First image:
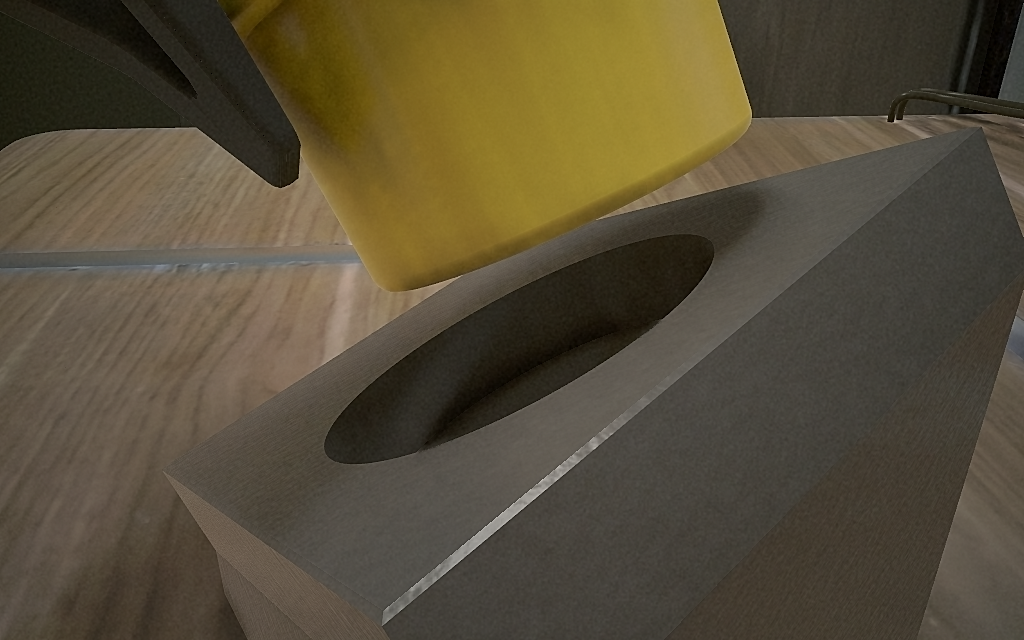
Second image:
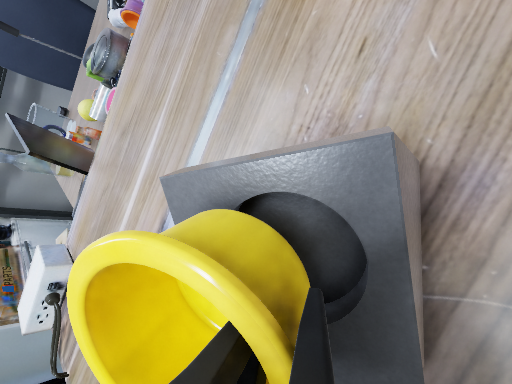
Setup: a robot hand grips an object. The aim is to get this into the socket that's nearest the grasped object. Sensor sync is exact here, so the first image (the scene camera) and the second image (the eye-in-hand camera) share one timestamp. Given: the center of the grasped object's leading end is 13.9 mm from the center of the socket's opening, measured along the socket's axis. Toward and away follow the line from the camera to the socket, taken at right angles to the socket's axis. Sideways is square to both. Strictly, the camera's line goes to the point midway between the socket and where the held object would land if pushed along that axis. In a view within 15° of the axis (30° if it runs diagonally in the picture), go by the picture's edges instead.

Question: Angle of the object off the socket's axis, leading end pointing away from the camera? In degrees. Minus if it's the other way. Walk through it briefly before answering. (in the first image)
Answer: If it were straight, the object would be seen about 82° from end-on
It's seen about 84° from end-on
Its back end leans 84 - 82 = 2° away from the camera, so its leading end points towards the camera
So: -2

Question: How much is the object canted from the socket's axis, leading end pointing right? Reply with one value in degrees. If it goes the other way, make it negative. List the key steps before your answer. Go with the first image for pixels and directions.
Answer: Leading end at [562, 208]
30 mm back along its center line: [487, 39]
If it were straight, that would be at [478, 43]
The difference has a component of 10.2 px right
At about 6.22 px/mm, that's 10.2 / 6.22 = 1.6 mm
Its back end leans asin(1.6 / 30) = 3° that way, so its leading end points left
So: -3

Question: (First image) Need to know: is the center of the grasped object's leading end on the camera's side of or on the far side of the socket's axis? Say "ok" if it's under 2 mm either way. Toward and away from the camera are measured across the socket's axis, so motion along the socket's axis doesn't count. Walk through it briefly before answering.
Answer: The first image: leading end at [562, 208], socket at [513, 337]
The second image: leading end at [237, 278], socket at [286, 264]
Let g be the gap along the axis, d the offset away from the first image's camera, and s the offset to the right in the first image
s ≈ 17.2 mm
In the first image it looks 15.2 mm out along the axis: 0.97 g + 0.24 d - 0.01 s = 15.2
In the second image it looks 15.4 mm out along the axis: 0.58 g + 0.82 d + 0.05 s = 15.4
Solving: g = 13.9 mm, d = 7.9 mm
So: Far side
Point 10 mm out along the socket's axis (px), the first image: [484, 284]
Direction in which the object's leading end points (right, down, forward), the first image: [0.41, 0.89, 0.20]
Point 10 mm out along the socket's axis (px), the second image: [280, 276]
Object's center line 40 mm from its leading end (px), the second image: [179, 349]
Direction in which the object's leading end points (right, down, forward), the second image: [0.40, -0.31, 0.86]
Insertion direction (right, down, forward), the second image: [0.35, -0.30, 0.89]
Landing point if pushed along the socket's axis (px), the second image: [248, 261]
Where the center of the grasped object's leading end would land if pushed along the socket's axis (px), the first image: [599, 280]

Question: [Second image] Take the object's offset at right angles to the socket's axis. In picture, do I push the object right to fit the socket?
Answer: Yes

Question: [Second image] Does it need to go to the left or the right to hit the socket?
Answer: right
